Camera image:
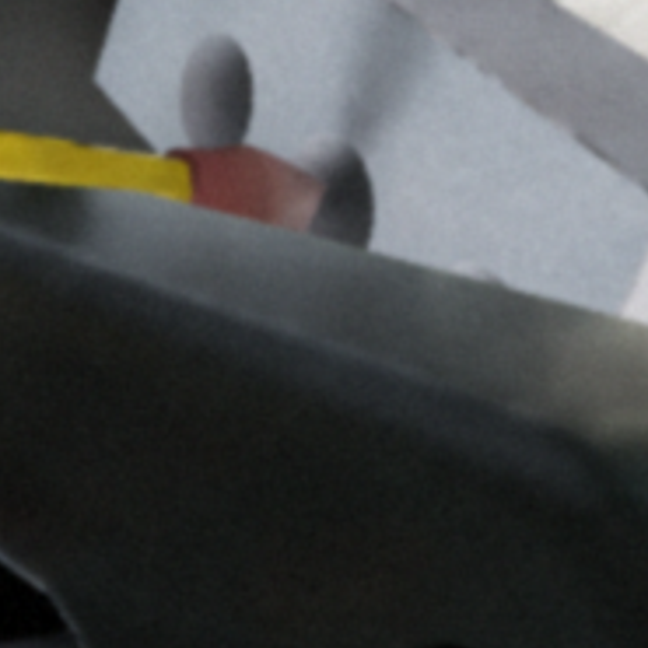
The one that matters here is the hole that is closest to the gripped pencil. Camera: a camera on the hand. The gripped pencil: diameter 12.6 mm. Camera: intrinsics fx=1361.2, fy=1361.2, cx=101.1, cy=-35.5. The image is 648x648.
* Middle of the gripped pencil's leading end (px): (311, 208)
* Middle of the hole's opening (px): (325, 206)
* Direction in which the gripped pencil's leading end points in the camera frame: [0.82, 0.20, 0.54]
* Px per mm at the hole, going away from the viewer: 5.2
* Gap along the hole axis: 0.0024 m
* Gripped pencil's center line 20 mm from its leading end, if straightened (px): (173, 208)
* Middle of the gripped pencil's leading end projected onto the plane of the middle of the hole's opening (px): (327, 208)

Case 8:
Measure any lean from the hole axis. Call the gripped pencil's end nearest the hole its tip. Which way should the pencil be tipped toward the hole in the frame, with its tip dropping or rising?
rising

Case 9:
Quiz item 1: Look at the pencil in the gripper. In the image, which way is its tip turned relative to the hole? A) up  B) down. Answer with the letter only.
B

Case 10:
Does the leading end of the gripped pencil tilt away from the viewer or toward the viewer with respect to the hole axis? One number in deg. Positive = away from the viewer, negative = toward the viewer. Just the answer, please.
+5

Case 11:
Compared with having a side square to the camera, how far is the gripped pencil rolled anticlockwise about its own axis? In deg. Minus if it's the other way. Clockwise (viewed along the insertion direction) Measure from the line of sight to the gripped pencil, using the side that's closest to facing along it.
-28
